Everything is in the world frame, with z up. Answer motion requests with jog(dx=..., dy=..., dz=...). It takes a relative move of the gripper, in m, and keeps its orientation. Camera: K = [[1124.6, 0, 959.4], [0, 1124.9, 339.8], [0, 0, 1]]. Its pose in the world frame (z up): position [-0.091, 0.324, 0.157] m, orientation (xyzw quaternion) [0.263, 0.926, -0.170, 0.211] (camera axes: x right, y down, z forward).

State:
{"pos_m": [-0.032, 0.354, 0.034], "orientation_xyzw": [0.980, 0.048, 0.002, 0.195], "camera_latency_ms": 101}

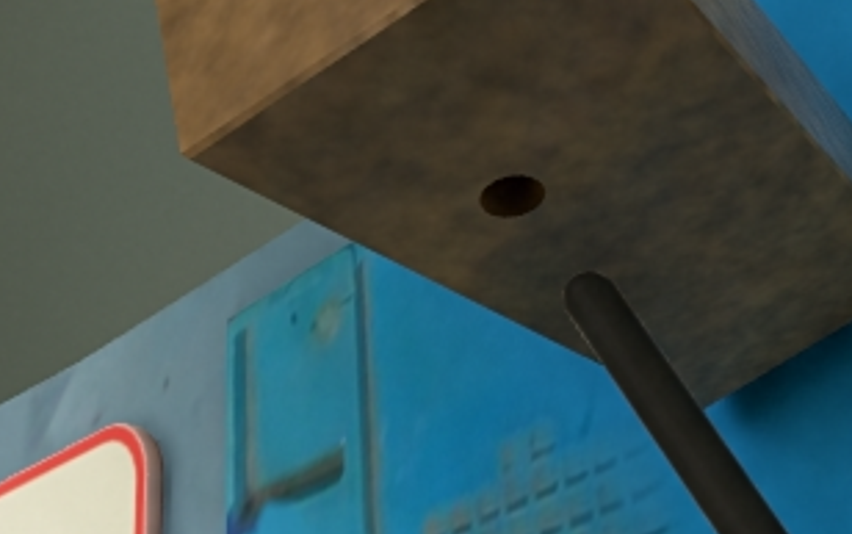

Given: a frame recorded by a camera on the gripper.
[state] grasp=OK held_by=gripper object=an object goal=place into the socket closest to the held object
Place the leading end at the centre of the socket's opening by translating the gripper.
jog(dx=-0.001, dy=-0.009, dz=0.007)

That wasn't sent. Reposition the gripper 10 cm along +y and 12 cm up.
jog(dx=0.000, dy=0.100, dz=0.120)
